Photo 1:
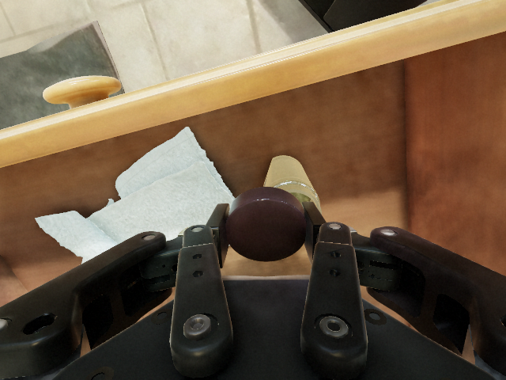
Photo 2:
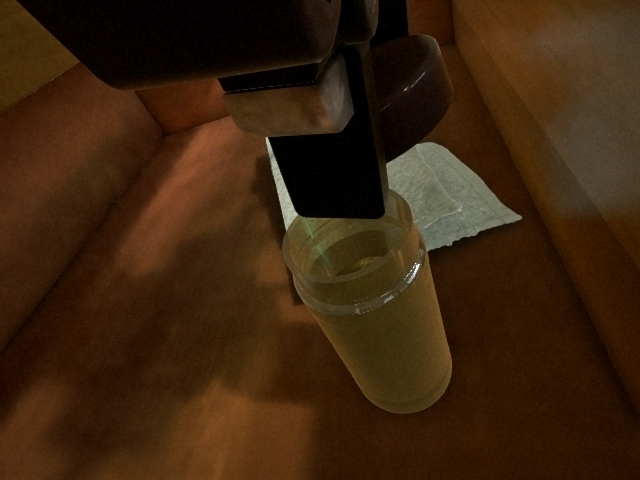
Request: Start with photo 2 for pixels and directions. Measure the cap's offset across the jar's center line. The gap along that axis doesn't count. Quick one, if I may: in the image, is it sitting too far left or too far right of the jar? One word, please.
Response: right
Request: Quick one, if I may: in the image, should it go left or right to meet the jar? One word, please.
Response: left
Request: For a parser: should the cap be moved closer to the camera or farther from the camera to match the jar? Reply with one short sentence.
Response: It should be moved closer to the camera.
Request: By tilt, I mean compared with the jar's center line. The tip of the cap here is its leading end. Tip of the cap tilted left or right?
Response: Right
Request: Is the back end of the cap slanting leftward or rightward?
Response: It slants leftward.
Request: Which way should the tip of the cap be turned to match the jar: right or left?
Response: Left
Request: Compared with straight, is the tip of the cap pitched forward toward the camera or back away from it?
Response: The tip is pitched forward toward the camera.
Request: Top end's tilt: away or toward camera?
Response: away
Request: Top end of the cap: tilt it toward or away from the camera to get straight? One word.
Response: toward
